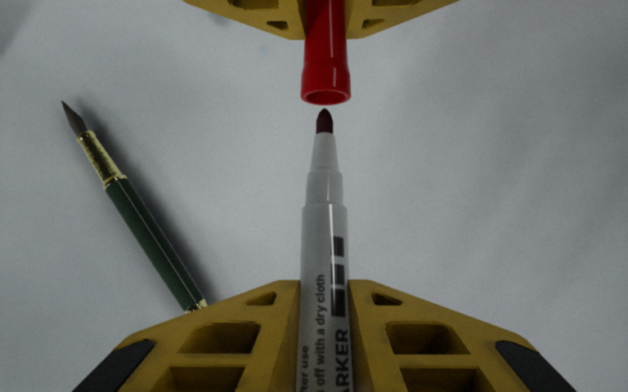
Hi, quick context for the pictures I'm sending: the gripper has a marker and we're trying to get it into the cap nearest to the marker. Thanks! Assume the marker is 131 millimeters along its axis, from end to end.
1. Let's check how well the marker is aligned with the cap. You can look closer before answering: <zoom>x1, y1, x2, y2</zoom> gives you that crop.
<zoom>250, 40, 420, 210</zoom>
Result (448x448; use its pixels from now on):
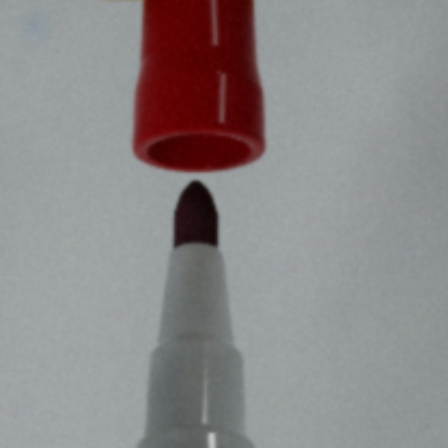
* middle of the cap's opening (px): (198, 152)
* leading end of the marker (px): (195, 183)
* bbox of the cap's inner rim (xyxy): [149, 135, 249, 168]
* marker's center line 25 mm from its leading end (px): (195, 408)
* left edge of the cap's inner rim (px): (148, 152)
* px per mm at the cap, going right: 9.6
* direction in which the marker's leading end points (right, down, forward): [0.01, -0.93, 0.37]
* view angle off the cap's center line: 71°
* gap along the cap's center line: 3 mm
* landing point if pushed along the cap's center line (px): (195, 151)
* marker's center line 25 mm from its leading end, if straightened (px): (195, 424)
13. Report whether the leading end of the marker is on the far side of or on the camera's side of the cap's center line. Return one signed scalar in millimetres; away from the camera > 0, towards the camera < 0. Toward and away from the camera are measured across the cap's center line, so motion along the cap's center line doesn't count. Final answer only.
-1
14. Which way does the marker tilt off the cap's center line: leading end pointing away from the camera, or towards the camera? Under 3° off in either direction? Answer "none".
away
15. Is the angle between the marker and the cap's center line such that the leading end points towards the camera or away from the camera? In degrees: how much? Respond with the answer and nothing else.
away, 16°
